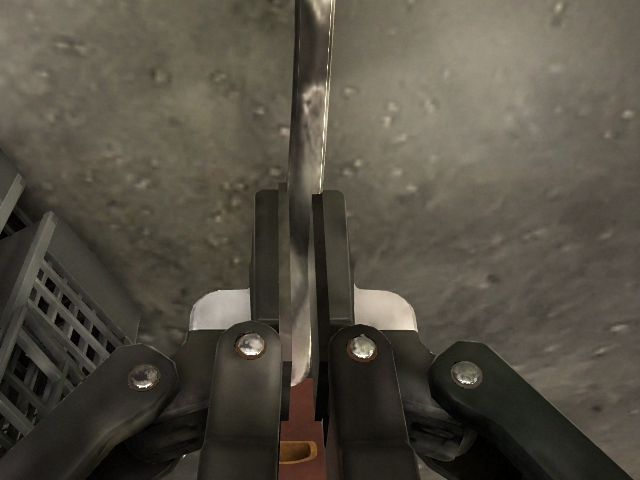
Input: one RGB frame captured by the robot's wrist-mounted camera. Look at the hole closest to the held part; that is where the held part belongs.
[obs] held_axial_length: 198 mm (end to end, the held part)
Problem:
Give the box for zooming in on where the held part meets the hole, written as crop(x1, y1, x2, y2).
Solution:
crop(190, 230, 440, 480)
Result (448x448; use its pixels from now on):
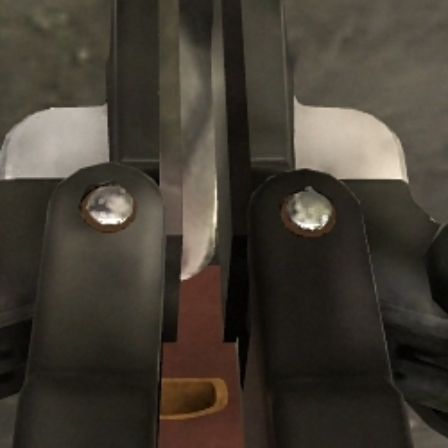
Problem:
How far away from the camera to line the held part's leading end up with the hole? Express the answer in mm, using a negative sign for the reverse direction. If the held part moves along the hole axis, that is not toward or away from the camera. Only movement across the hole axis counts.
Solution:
-1.6
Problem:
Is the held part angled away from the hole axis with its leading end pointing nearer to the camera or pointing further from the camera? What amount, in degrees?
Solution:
12 degrees further
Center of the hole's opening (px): [168, 398]
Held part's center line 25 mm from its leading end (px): [182, 190]
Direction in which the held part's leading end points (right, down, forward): [-0.06, 0.67, 0.74]
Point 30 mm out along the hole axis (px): [175, 281]
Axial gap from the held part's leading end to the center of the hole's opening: 29.7 mm
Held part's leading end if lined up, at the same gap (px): [175, 283]
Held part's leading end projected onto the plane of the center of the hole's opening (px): [170, 391]
